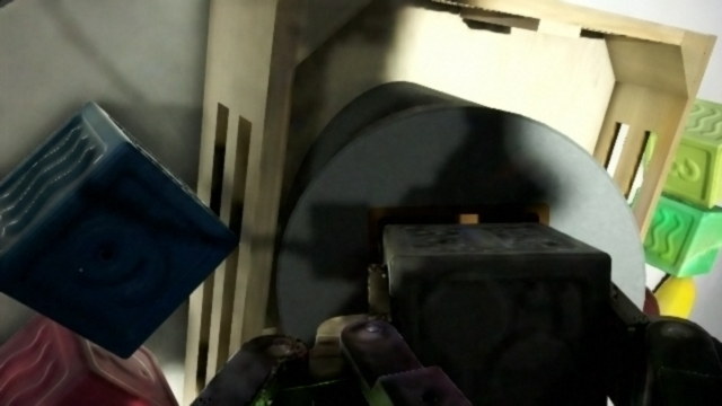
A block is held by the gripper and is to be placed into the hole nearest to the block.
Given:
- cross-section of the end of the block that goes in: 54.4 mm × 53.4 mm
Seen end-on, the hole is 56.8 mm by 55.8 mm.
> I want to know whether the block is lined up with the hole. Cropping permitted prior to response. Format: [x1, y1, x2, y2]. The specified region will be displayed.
[290, 46, 650, 406]
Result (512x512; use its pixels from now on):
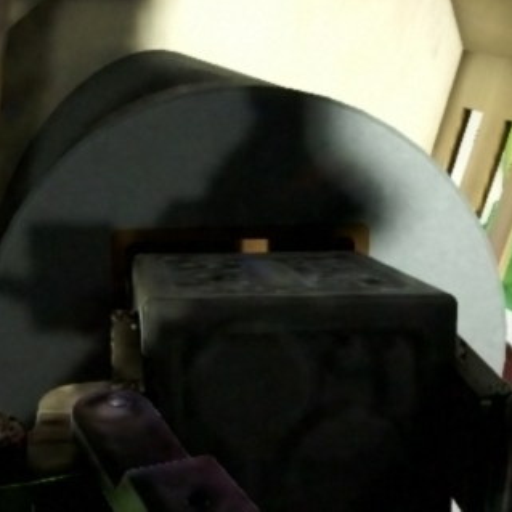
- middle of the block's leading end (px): [246, 365]
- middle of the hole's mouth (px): [239, 350]
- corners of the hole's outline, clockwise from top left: [124, 242], [355, 236], [350, 453], [131, 456]
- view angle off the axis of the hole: 21 degrees
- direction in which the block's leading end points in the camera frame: [0.01, -0.11, 0.99]
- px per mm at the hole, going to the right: 4.0
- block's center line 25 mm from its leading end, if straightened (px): [261, 410]
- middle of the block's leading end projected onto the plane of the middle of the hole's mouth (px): [240, 348]
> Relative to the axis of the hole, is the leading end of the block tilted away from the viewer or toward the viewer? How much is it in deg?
4 degrees away
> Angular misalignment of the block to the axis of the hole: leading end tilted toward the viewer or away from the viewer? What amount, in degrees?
4 degrees away
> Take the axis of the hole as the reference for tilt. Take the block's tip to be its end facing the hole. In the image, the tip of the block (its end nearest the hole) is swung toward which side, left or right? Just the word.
left
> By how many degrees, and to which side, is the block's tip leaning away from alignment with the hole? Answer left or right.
4 degrees, left
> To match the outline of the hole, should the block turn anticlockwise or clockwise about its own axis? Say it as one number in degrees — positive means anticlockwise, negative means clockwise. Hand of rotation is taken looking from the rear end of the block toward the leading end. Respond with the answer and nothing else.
1
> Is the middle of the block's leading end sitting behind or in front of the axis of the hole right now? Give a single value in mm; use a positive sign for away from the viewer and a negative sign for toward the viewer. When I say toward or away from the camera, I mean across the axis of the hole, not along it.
-1
